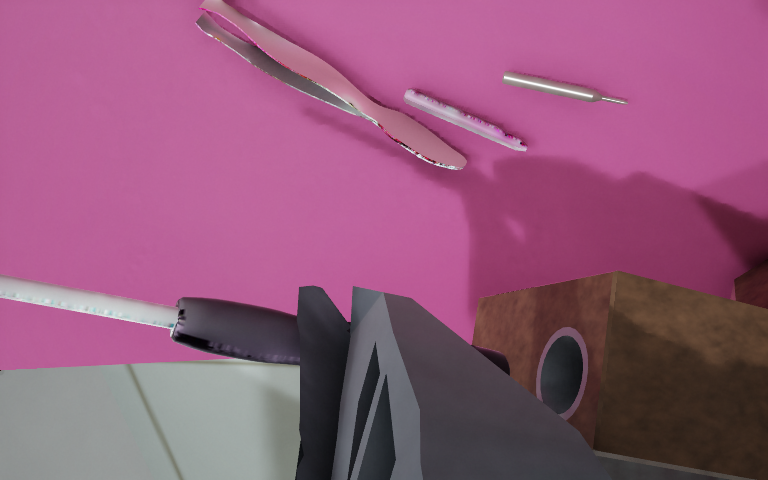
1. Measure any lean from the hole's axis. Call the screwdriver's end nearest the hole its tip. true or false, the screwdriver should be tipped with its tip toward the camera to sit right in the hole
true

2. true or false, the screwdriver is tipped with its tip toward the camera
false

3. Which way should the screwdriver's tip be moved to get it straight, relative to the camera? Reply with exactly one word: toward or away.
toward

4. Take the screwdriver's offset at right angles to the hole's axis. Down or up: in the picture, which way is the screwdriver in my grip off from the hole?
down
